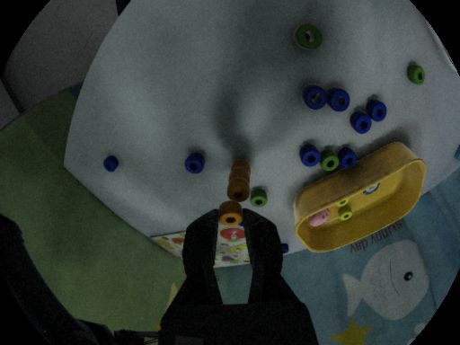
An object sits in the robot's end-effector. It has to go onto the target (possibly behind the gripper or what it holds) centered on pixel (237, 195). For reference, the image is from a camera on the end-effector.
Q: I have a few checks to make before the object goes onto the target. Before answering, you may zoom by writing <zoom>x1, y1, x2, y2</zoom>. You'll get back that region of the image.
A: <zoom>190, 140, 290, 240</zoom>
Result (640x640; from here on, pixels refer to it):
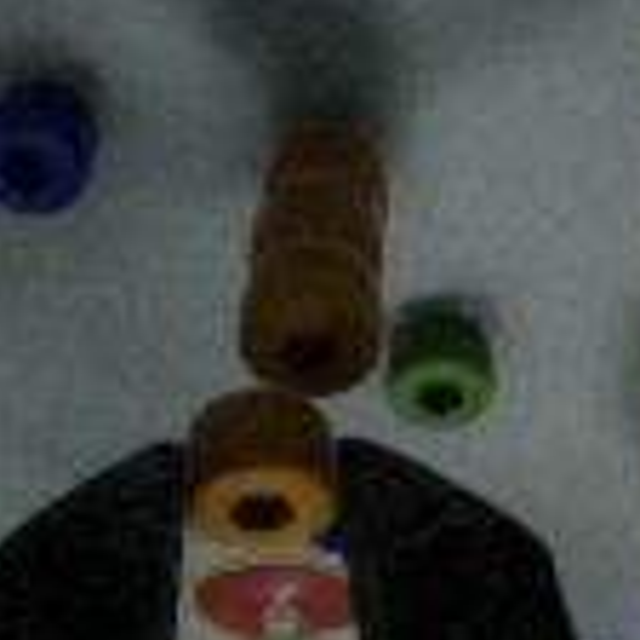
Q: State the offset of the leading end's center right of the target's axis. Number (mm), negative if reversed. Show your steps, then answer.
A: Leading end at (259, 429), target at (307, 356)
Gap along the axis ≈ 11.4 mm
Pushed straight on, it lands at (265, 383)
Its miss has a component of 39.4 px left
Scale that way ≈ 5.22 px/mm
Offset = 39.4 / 5.22 = 7.5 mm
Answer: -7.5
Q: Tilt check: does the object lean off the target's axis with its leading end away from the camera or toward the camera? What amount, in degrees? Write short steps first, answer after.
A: Leading end at (259, 429)
10 mm back along its center line: (260, 472)
If it were straight, that would be at (254, 472)
The difference has a component of 0.4 px toward the camera
At about 3.26 px/mm, that's 0.4 / 3.26 = 0.1 mm
Its tail end leans asin(0.1 / 10) = 1° that way, so its leading end points away from the camera
Answer: Away, 1°
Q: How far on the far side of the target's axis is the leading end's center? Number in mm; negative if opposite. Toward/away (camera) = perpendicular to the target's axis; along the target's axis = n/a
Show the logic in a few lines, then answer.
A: Leading end at (259, 429), target at (307, 356)
Gap along the axis ≈ 11.4 mm
Pushed straight on, it lands at (265, 383)
Its miss has a component of 32.3 px away from the camera
Scale that way ≈ 3.49 px/mm
Offset = 32.3 / 3.49 = 9.3 mm
Answer: 9.3
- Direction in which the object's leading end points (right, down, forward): [-0.03, -0.63, 0.77]
